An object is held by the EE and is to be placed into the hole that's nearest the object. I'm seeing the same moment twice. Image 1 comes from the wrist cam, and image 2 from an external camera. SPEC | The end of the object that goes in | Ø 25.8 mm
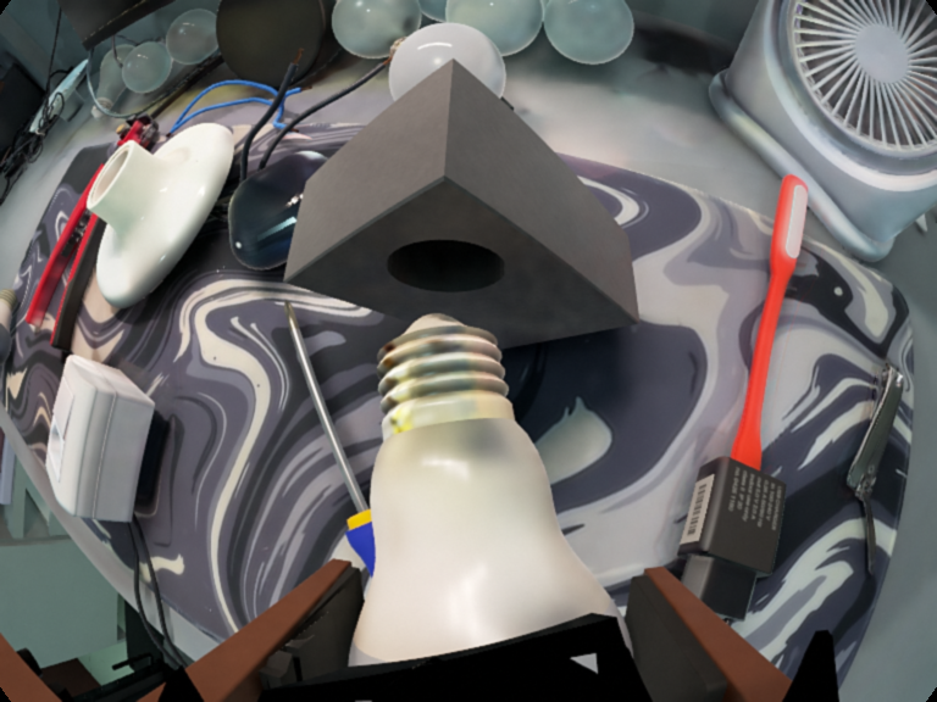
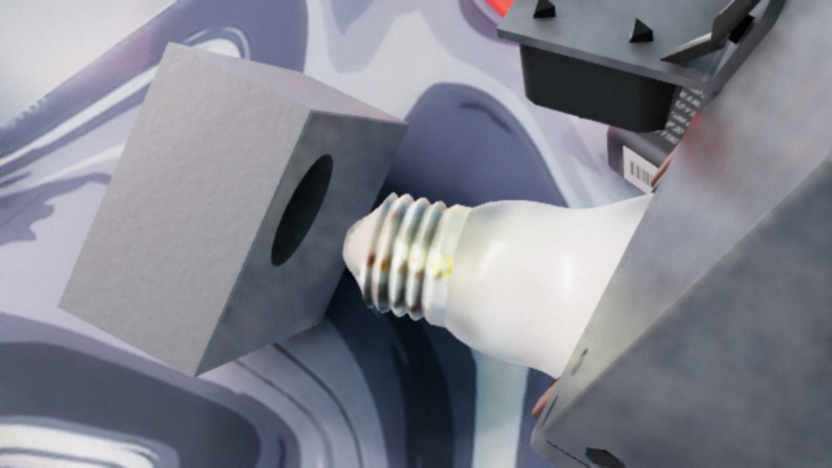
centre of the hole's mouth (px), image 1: [445, 269]
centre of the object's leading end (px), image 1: [432, 321]
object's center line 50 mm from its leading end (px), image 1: [471, 563]
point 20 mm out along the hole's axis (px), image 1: [442, 355]
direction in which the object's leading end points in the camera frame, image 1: [-0.16, -0.91, 0.37]
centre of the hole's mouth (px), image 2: [302, 210]
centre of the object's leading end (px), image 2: [347, 243]
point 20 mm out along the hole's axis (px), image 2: [384, 250]
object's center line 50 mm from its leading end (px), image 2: [577, 294]
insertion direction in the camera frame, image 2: [-0.89, -0.43, 0.16]
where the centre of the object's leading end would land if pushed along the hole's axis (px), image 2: [297, 218]
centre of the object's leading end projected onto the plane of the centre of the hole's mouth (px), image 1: [435, 269]
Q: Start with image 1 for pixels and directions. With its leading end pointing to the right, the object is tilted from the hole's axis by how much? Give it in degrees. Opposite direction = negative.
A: -9.8
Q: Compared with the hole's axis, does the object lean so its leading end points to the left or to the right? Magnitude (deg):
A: left, 9.8°
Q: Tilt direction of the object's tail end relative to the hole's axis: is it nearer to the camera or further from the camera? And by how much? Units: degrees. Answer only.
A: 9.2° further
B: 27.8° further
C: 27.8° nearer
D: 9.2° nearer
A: D
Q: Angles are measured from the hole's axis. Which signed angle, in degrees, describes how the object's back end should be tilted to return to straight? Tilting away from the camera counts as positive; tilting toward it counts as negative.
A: +9.2°
